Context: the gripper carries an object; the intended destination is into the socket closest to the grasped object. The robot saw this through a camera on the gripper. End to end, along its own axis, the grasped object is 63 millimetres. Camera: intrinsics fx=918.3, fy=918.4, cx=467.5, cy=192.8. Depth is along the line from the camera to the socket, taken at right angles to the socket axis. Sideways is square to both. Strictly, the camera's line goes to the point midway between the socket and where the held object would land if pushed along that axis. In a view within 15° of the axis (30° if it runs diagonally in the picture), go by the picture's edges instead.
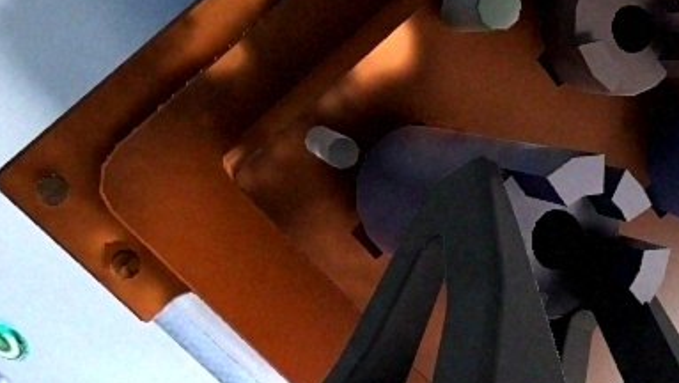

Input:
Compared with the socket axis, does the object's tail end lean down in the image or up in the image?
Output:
up

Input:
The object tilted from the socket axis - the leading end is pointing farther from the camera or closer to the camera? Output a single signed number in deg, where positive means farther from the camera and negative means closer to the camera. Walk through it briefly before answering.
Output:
If it were straight, the object would be seen about 18° from end-on
It's seen about 27° from end-on
Its tail end leans 27 - 18 = 9° farther from the camera, so its leading end points closer to the camera
Final answer: -9

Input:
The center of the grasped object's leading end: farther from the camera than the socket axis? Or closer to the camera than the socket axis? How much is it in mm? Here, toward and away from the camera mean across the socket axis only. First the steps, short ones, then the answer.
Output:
Leading end at [415, 192], socket at [419, 193]
Gap along the axis ≈ 5.2 mm
Pushed straight in, it lands at [409, 189]
Its miss has a component of 11.5 px closer to the camera
Scale that way ≈ 4.42 px/mm
Offset = 11.5 / 4.42 = 2.6 mm
Final answer: 2.6 mm closer
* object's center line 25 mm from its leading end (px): [474, 211]
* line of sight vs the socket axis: 18 degrees
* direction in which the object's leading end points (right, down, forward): [-0.49, -0.14, 0.86]
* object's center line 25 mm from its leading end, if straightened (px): [451, 212]
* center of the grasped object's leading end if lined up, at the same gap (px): [426, 197]
